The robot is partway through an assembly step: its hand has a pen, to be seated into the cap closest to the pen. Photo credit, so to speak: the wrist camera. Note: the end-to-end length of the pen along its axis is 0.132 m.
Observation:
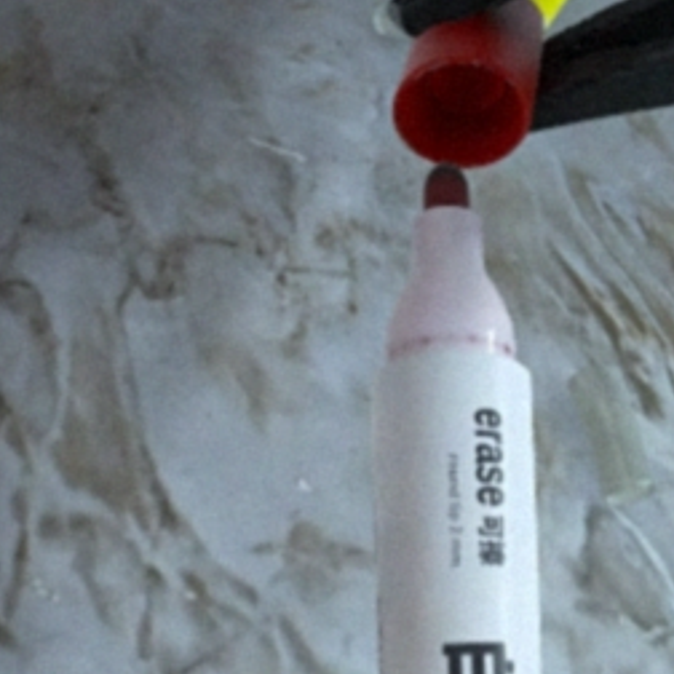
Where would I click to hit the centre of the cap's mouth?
[461, 114]

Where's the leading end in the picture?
[445, 164]

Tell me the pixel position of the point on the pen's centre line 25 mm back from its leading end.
[450, 364]

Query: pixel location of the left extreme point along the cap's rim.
[401, 104]

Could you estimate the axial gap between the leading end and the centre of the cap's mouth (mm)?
9

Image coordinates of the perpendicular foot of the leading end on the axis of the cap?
[454, 145]

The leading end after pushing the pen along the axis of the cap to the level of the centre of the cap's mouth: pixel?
[453, 132]

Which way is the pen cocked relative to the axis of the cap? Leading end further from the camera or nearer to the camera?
nearer

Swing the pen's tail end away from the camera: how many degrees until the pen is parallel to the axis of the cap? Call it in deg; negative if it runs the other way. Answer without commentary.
-27.2

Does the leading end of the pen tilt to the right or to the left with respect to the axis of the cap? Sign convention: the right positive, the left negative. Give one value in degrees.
-10.3

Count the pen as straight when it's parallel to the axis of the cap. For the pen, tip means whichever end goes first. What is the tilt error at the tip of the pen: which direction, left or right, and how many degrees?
Left, 10.3°

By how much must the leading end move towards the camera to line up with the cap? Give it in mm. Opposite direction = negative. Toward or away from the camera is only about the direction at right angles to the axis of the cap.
+3
